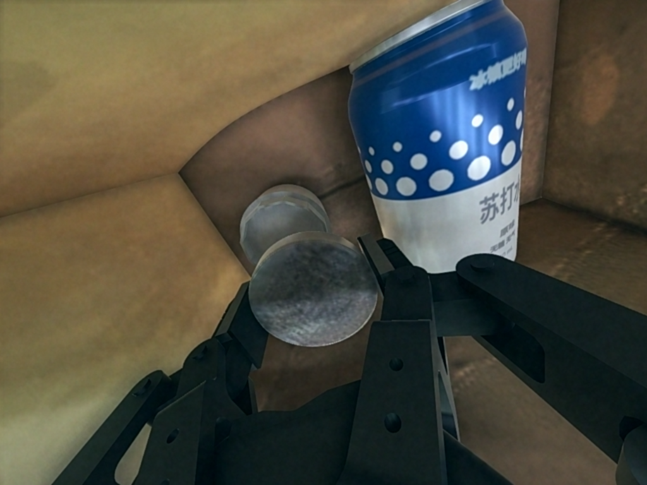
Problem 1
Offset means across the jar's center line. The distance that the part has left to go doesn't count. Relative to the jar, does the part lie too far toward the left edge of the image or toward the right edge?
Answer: It lies too far toward the right edge.
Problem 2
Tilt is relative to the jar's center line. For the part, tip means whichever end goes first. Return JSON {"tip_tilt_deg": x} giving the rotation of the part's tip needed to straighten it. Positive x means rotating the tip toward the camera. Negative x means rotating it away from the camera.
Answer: {"tip_tilt_deg": 7}
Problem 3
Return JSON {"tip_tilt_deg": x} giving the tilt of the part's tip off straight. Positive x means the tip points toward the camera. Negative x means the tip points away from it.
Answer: {"tip_tilt_deg": -7}
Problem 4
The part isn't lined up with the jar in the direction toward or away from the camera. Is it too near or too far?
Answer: Too far
